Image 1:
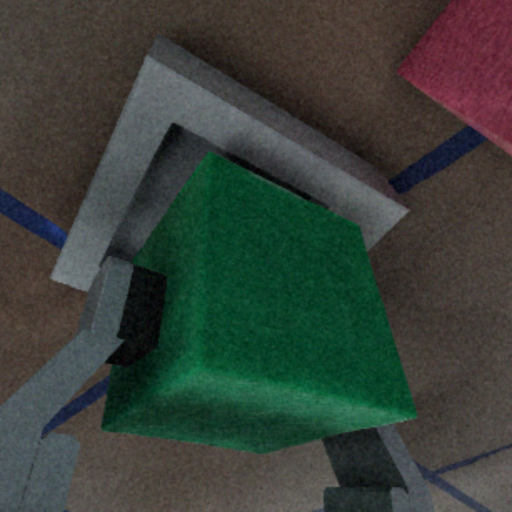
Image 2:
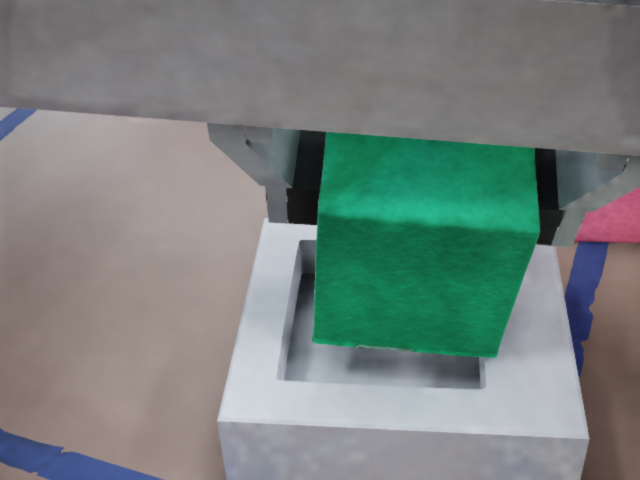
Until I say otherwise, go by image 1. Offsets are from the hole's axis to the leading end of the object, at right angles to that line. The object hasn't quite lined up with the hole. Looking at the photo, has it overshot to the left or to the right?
It has overshot to the right.
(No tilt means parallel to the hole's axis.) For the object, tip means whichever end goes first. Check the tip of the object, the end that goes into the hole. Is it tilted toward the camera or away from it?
Toward the camera
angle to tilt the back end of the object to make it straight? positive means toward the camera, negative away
+12.9°
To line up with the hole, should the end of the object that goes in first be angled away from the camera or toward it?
away
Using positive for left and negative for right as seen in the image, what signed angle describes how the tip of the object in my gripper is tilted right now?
-4.3°
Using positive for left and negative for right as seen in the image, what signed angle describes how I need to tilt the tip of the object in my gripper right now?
4.3°
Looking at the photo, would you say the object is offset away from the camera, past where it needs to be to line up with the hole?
No
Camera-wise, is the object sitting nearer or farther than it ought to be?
nearer
